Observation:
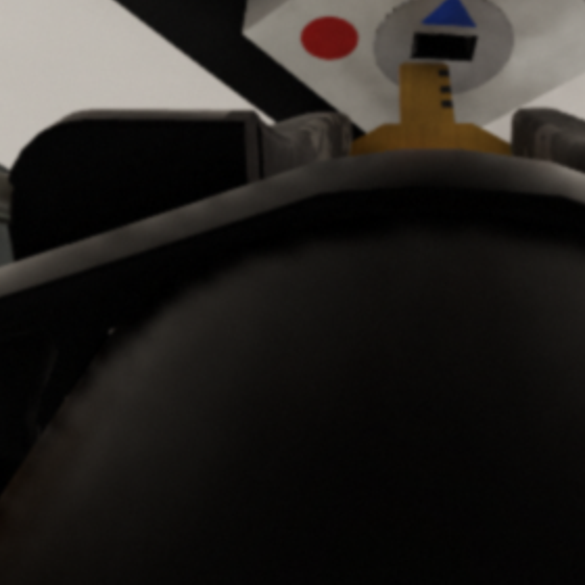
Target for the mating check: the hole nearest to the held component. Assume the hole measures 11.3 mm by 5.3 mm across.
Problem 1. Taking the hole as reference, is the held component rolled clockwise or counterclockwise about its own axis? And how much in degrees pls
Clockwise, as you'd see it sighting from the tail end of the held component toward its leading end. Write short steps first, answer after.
Across its leading end, its midline runs from (401, 65) to (444, 65)
Matched to the hole, that would run from (401, 63) to (444, 67)
So it's rolled about 6° counterclockwise
So: counterclockwise, 6°

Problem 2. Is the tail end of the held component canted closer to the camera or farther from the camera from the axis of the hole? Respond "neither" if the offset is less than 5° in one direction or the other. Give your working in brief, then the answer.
If it were straight, the held component would be seen about 44° from end-on
It's seen about 31° from end-on
Its tail end leans 44 - 31 = 13° closer to the camera, so its leading end points farther from the camera
So: closer

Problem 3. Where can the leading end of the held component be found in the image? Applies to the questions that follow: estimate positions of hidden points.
(423, 65)

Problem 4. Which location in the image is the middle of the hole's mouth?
(443, 47)

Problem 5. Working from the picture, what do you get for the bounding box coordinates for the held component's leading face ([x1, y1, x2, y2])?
[401, 59, 445, 72]

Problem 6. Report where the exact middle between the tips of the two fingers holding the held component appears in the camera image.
(430, 176)

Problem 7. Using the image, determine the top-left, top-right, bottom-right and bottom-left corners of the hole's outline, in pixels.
(417, 34), (474, 37), (469, 59), (413, 56)

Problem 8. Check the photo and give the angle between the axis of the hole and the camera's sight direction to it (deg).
42°

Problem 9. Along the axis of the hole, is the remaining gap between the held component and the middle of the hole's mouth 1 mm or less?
no

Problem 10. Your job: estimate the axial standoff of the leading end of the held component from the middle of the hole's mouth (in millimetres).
5.7 mm

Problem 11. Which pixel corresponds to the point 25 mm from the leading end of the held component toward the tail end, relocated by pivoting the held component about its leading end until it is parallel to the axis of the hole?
(431, 159)

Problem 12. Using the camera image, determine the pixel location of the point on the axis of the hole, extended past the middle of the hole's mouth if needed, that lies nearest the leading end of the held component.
(446, 65)
